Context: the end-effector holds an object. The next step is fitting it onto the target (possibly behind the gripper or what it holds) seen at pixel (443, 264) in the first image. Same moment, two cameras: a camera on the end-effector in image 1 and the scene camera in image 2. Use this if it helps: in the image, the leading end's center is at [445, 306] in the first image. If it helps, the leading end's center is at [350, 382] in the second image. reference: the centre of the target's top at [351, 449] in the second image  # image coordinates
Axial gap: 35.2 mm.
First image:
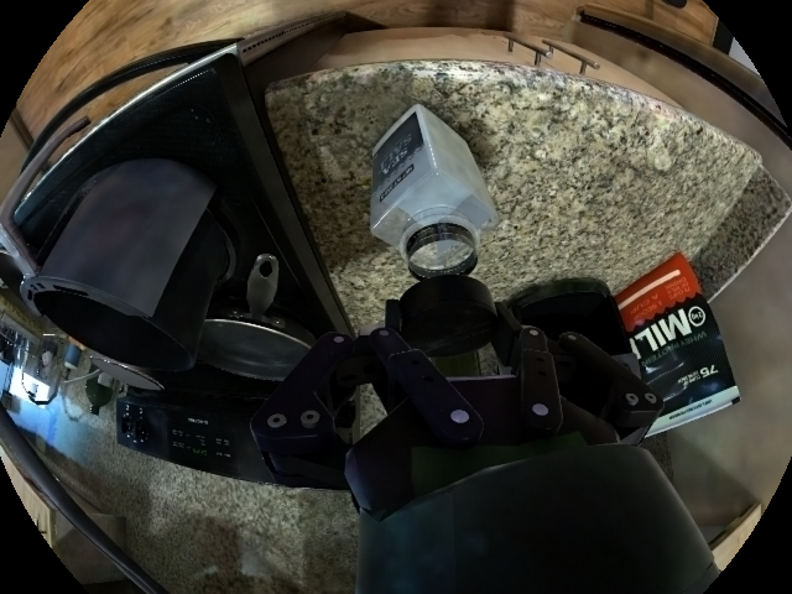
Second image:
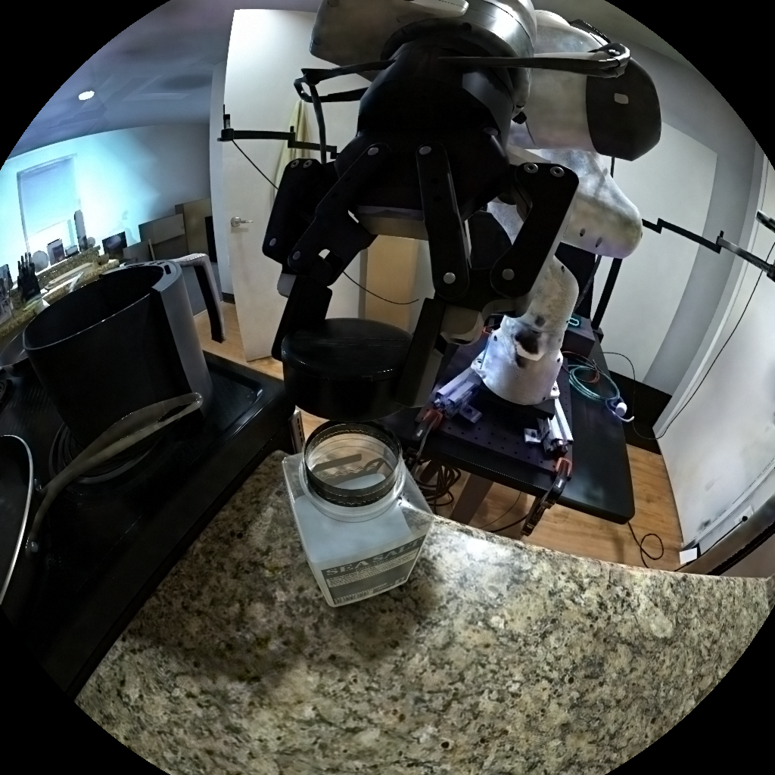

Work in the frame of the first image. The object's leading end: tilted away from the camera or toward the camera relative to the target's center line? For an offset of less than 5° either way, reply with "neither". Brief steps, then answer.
Leading end at [445, 306]
10 mm back along its center line: [447, 321]
If it were straight, that would be at [447, 322]
The difference has a component of 1.0 px toward the camera
At about 0.82 px/mm, that's 1.0 / 0.82 = 1.2 mm
Its back end leans asin(1.2 / 10) = 7° that way, so its leading end points away from the camera
Answer: away

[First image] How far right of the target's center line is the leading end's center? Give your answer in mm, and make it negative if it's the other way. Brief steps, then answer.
Leading end at [445, 306], target at [443, 264]
Gap along the axis ≈ 35.2 mm
Pushed straight on, it lands at [438, 259]
Its miss has a component of 4.3 px left
Scale that way ≈ 1.55 px/mm
Offset = 4.3 / 1.55 = 2.8 mm
Answer: -2.8

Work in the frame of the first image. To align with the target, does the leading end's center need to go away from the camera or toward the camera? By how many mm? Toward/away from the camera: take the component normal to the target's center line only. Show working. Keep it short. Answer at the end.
The first image: leading end at [445, 306], target at [443, 264]
The second image: leading end at [350, 382], target at [351, 449]
Let g be the gap along the axis, d the offset away from the first image's camera, and s the offset to the right in the first image
s ≈ -2.8 mm
In the first image it looks 24.0 mm out along the axis: 0.79 g + 0.61 d + 0.01 s = 24.0
In the second image it looks 27.8 mm out along the axis: 0.64 g - 0.72 d - 0.26 s = 27.8
Solving: g = 35.3 mm, d = -6.3 mm
Answer: 6.3 mm away
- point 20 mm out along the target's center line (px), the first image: [447, 289]
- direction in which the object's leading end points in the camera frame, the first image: [-0.01, -0.78, 0.63]
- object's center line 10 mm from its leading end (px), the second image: [350, 360]
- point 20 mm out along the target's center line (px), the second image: [351, 419]
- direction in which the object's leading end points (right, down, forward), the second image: [-0.10, 0.85, 0.52]
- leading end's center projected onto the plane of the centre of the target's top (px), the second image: [350, 438]
